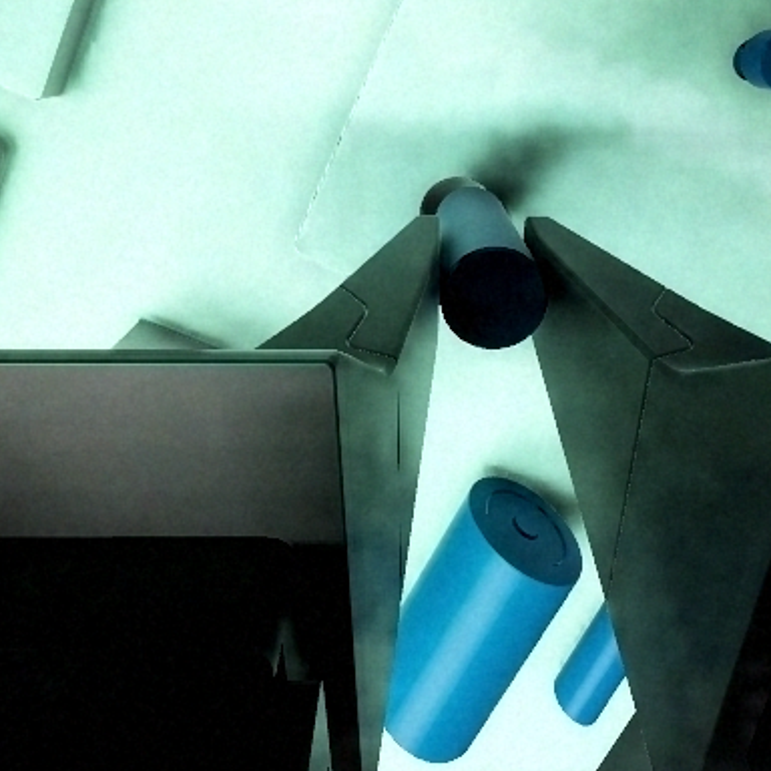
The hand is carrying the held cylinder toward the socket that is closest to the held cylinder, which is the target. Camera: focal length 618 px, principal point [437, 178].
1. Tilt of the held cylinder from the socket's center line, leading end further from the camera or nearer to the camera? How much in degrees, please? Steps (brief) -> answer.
If it were straight, the held cylinder would be seen about 17° from end-on
It's seen about 14° from end-on
Its rear end leans 17 - 14 = 3° nearer to the camera, so its leading end points further from the camera
So: 3° further

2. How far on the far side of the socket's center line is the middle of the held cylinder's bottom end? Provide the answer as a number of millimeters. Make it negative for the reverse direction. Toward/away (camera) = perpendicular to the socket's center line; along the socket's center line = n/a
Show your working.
Leading end at [470, 220], socket at [457, 213]
Gap along the axis ≈ 3.3 mm
Pushed straight in, it lands at [469, 216]
Its miss has a component of 6.3 px further from the camera
Scale that way ≈ 4.23 px/mm
Offset = 6.3 / 4.23 = 1.5 mm
So: 1.5
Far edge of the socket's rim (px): [466, 247]
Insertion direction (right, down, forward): [-0.03, -0.21, 0.98]
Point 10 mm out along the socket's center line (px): [460, 226]
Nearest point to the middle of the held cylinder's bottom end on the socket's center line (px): [458, 217]
